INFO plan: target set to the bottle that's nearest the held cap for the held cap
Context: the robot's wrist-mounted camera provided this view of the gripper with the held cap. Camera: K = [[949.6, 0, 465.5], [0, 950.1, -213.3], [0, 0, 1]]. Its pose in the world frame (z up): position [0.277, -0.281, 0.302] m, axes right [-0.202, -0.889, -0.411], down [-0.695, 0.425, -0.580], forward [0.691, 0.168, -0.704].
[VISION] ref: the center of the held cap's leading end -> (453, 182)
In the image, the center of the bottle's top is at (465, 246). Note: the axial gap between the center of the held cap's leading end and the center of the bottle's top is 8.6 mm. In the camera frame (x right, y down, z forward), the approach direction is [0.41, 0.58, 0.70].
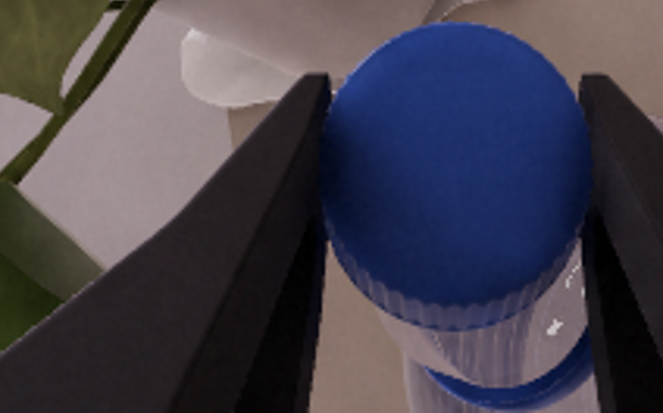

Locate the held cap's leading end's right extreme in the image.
(584, 181)
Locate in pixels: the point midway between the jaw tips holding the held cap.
(454, 114)
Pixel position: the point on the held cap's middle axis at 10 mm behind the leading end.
(455, 156)
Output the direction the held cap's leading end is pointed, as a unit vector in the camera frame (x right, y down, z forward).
[-0.03, 0.60, 0.80]
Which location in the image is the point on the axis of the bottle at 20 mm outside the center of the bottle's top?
(385, 199)
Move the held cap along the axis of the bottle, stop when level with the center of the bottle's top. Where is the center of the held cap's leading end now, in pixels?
(483, 203)
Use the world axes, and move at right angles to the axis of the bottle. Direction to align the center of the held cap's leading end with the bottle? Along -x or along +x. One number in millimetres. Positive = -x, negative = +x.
3.9
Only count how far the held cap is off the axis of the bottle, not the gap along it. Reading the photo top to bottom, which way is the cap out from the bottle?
Toward the top
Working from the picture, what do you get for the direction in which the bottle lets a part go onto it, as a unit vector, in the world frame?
[0.00, 0.00, -1.00]
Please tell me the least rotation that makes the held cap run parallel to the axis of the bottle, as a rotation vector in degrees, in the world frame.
[-25, 8, 0]
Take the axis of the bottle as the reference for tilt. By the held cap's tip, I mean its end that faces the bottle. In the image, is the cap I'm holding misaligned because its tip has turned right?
No
